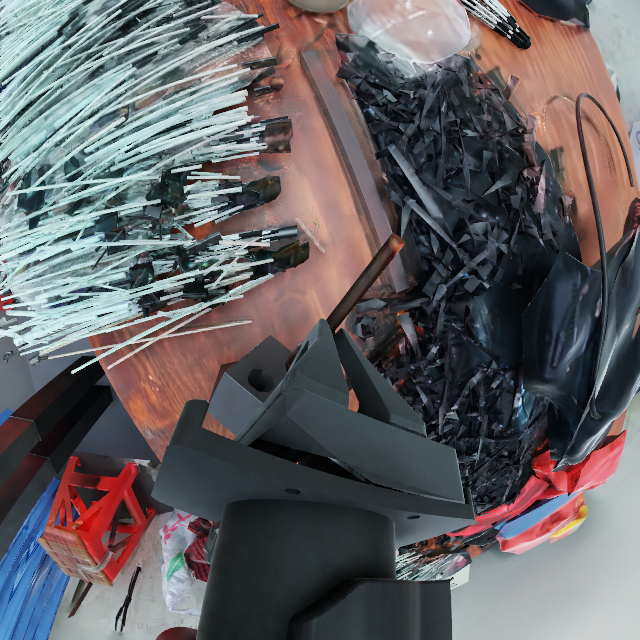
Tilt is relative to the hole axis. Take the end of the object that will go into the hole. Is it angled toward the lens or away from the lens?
Away from the lens
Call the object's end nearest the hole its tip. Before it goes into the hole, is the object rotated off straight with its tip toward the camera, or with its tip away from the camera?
It's rotated with its tip away from the camera.
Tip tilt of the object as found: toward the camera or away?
As found, the tip is tilted 6° away from the camera.
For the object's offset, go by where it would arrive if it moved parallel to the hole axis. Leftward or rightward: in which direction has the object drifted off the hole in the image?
Rightward
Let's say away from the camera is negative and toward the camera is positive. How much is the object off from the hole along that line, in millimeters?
+3.0 mm
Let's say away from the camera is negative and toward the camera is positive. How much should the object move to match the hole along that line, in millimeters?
-3.0 mm
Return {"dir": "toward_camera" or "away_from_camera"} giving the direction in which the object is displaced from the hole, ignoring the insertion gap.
{"dir": "toward_camera"}
